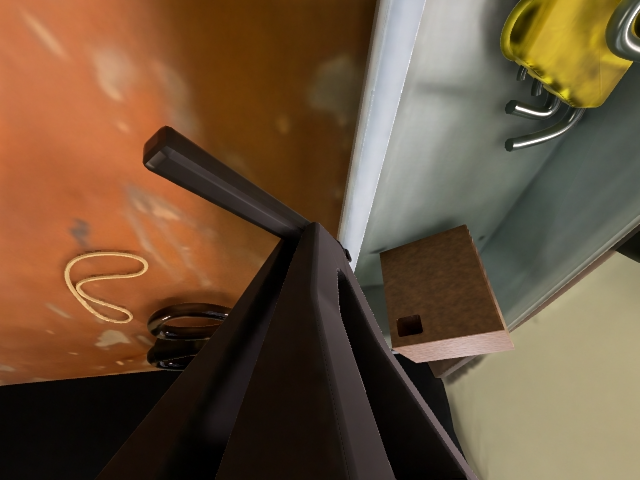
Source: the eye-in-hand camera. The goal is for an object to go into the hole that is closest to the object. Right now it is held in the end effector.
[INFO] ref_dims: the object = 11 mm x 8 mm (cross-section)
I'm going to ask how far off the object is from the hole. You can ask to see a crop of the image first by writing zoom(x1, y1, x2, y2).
zoom(220, 160, 450, 390)
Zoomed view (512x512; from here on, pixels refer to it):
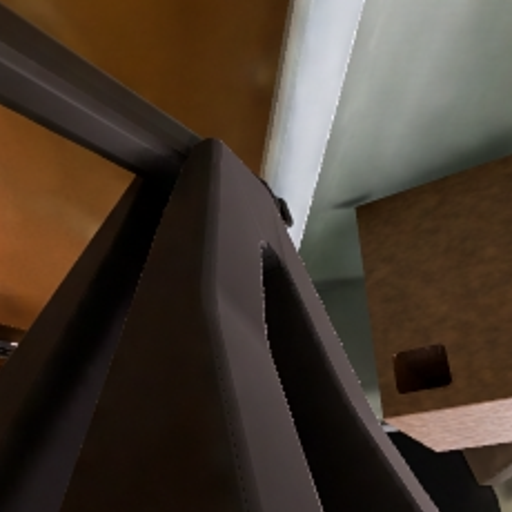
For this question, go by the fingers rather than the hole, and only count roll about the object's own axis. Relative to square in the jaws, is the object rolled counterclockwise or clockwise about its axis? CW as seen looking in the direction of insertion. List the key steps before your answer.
Across its leading end, its midline runs from (231, 236) to (289, 204)
Square in the fingers, that would run from (230, 232) to (290, 208)
So it's rolled about 7° counterclockwise
Final answer: counterclockwise
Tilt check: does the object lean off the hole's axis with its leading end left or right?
left
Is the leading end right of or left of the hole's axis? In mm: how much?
left, 0.5 mm
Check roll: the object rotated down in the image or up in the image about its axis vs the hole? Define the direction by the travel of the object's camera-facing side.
up
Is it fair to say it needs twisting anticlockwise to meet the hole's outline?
No
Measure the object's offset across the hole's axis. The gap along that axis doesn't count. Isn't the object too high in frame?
Yes
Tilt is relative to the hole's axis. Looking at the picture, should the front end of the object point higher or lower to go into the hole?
lower
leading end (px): (259, 220)
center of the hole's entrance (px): (420, 368)
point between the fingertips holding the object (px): (203, 177)
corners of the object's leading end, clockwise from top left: (224, 215), (280, 183), (297, 226), (238, 258)
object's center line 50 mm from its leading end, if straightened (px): (11, 15)
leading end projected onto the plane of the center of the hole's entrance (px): (415, 349)
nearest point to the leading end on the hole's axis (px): (263, 244)
